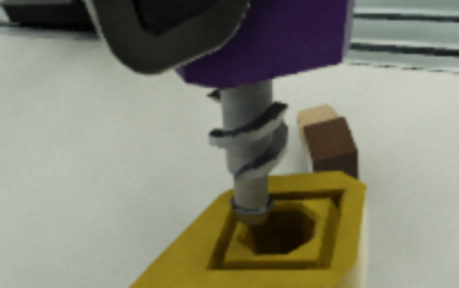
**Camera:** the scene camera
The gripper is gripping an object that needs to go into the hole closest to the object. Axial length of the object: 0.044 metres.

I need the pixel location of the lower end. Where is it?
[252, 217]
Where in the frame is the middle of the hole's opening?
[278, 228]
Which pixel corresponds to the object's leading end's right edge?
[271, 215]
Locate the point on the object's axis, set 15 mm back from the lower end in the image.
[247, 118]
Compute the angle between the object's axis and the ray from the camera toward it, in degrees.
57
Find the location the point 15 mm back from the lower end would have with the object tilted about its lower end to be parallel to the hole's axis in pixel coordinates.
[227, 120]
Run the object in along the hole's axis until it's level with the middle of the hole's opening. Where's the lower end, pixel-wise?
[255, 229]
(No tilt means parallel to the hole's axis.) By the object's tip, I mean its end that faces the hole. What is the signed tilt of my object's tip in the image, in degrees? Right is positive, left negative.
-11°
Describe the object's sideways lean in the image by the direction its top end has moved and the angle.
Right, 11°
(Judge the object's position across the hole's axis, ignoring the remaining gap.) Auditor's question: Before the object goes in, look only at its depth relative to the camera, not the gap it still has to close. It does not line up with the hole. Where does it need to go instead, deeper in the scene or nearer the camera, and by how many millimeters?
Nearer the camera, 1.2 mm
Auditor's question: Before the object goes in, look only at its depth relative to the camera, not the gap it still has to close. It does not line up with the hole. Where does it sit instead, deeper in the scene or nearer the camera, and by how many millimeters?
Deeper in the scene, 1.2 mm
